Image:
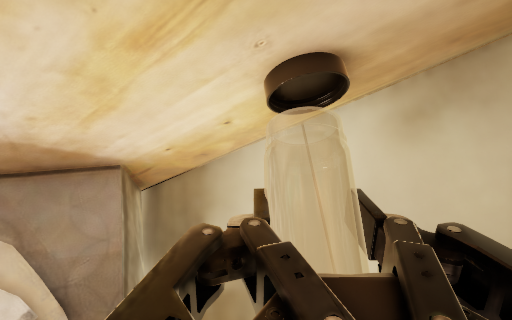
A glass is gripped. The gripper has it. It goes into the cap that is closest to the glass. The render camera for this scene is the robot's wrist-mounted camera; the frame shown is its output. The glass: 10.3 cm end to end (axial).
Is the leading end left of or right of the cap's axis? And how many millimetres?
Left, 6.6 mm
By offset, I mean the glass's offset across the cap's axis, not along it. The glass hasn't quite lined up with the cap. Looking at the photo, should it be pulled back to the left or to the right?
It should be pulled back to the right.
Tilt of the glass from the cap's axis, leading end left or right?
Right
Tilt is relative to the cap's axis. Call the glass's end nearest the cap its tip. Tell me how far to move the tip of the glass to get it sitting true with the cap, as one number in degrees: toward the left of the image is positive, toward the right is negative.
6°
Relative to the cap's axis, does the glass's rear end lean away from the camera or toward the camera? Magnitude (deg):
Toward, 10 deg
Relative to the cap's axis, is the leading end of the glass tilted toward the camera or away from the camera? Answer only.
Away
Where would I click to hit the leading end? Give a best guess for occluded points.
[303, 128]
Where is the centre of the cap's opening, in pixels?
[307, 95]
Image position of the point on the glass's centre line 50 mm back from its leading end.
[311, 211]
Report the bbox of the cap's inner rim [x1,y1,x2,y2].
[268, 72, 347, 114]
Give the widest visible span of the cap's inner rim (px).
82 px
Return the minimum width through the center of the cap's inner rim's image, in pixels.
37 px
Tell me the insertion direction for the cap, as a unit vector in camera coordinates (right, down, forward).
[-0.16, -0.95, 0.29]
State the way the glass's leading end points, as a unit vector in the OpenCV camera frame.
[-0.01, -0.90, 0.43]
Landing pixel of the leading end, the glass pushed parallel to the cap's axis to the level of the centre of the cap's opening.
[296, 98]
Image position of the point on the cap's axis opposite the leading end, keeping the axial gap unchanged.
[314, 125]
